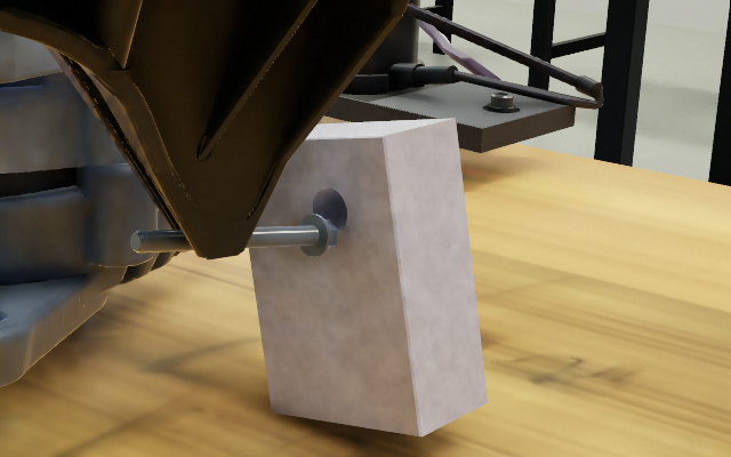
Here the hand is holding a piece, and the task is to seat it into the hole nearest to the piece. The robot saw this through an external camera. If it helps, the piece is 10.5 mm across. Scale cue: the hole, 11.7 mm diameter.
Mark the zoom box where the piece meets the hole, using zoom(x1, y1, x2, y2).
zoom(220, 110, 400, 290)
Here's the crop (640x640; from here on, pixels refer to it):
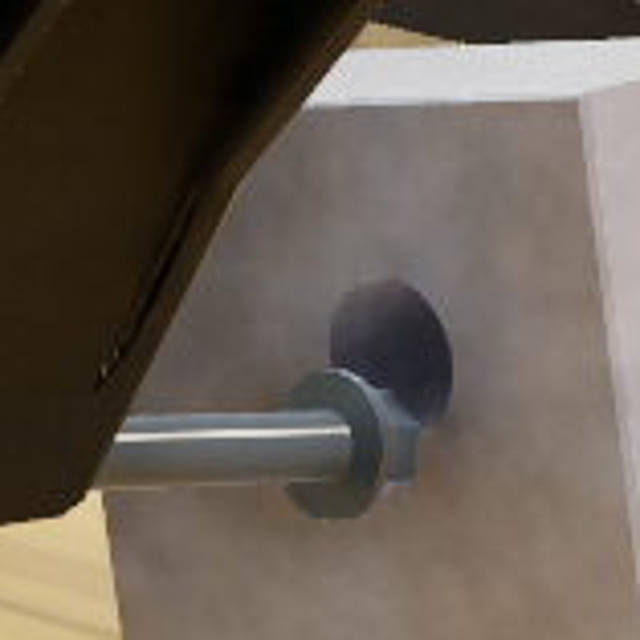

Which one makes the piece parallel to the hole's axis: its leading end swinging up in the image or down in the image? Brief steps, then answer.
Leading end at [388, 443]
20 mm back along its center line: [179, 451]
If it were straight, that would be at [183, 507]
The difference has a component of 55.2 px up in the image
At about 15.03 px/mm, that's 55.2 / 15.03 = 3.7 mm
Its tail end leans asin(3.7 / 20) = 11° that way, so its leading end points down in the image
Answer: Up

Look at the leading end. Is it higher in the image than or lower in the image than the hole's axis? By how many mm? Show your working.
Leading end at [388, 443], hole at [390, 357]
Gap along the axis ≈ 2.9 mm
Pushed straight in, it lands at [416, 435]
Its miss has a component of 81.3 px down in the image
Scale that way ≈ 14.27 px/mm
Offset = 81.3 / 14.27 = 5.7 mm
Answer: 5.7 mm lower

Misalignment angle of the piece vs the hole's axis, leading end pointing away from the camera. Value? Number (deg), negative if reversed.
2
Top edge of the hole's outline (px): [365, 277]
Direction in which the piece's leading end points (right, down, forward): [0.67, -0.02, 0.74]
